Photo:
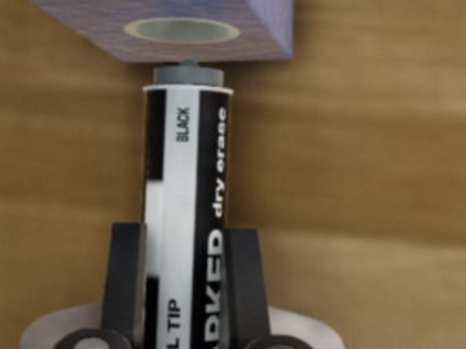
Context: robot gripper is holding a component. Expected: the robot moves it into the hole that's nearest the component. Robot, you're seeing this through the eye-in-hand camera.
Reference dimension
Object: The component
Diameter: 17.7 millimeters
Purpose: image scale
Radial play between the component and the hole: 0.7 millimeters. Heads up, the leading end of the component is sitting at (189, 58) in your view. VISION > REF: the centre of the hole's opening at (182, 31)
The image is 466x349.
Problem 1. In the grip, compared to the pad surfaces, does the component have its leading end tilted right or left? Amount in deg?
0°

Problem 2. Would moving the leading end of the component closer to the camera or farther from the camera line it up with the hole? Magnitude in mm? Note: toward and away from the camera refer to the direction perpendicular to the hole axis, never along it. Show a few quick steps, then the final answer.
Leading end at (189, 58), hole at (182, 31)
Gap along the axis ≈ 4.0 mm
Pushed straight in, it lands at (189, 38)
Its miss has a component of 6.9 px farther from the camera
Scale that way ≈ 1.1 px/mm
Offset = 6.9 / 1.1 = 6.3 mm
Answer: closer, 6.3 mm

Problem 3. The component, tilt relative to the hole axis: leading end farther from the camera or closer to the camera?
closer

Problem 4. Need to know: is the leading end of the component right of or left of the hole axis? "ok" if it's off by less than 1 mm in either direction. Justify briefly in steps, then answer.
Leading end at (189, 58), hole at (182, 31)
Gap along the axis ≈ 4.0 mm
Pushed straight in, it lands at (189, 38)
Its miss has a component of 8.0 px right
Scale that way ≈ 5.08 px/mm
Offset = 8.0 / 5.08 = 1.6 mm
Answer: right

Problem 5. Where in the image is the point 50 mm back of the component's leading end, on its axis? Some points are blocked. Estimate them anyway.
(179, 315)

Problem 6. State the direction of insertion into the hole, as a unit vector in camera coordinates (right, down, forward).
[0.03, -0.98, 0.20]

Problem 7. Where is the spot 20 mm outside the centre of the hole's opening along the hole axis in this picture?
(178, 133)

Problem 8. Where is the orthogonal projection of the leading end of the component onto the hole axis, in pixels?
(181, 51)
